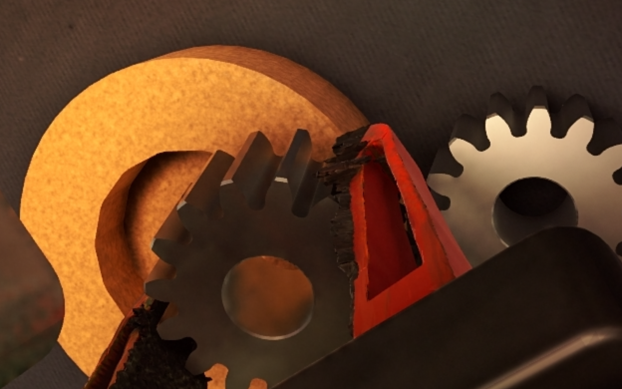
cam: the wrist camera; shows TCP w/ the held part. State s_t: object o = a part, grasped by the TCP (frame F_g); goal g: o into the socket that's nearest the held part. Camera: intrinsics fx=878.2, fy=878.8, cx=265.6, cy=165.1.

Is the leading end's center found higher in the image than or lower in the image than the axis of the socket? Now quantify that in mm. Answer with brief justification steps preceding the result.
Leading end at [290, 233], socket at [195, 256]
Gap along the axis ≈ 14.7 mm
Pushed straight in, it lands at [307, 211]
Its miss has a component of 55.4 px up in the image
Scale that way ≈ 4.5 px/mm
Offset = 55.4 / 4.5 = 12.3 mm
Final answer: Higher, 12.3 mm
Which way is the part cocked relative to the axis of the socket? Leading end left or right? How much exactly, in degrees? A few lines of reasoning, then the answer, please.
Leading end at [290, 233]
20 mm back along its center line: [273, 283]
If it were straight, that would be at [261, 270]
The difference has a component of 11.6 px right
At about 5.73 px/mm, that's 11.6 / 5.73 = 2.0 mm
Its tail end leans asin(2.0 / 20) = 6° that way, so its leading end points left
Final answer: Left, 6°
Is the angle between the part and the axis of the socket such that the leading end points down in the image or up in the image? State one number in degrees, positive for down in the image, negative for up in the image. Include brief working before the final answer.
Leading end at [290, 233]
20 mm back along its center line: [273, 283]
If it were straight, that would be at [261, 270]
The difference has a component of 11.6 px down in the image
At about 5.55 px/mm, that's 11.6 / 5.55 = 2.1 mm
Its tail end leans asin(2.1 / 20) = 6° that way, so its leading end points up in the image
Final answer: -6
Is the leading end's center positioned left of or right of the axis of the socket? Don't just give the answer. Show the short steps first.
Leading end at [290, 233], socket at [195, 256]
Gap along the axis ≈ 14.7 mm
Pushed straight in, it lands at [307, 211]
Its miss has a component of 113.4 px right
Scale that way ≈ 4.56 px/mm
Offset = 113.4 / 4.56 = 24.9 mm
Final answer: Right
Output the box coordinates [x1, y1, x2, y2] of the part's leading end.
[183, 128, 402, 331]
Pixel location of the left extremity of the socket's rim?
[94, 246]
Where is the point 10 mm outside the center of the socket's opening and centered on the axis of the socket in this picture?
[178, 272]
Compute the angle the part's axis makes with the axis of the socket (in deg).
8°
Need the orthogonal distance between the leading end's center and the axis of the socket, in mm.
27.8 mm
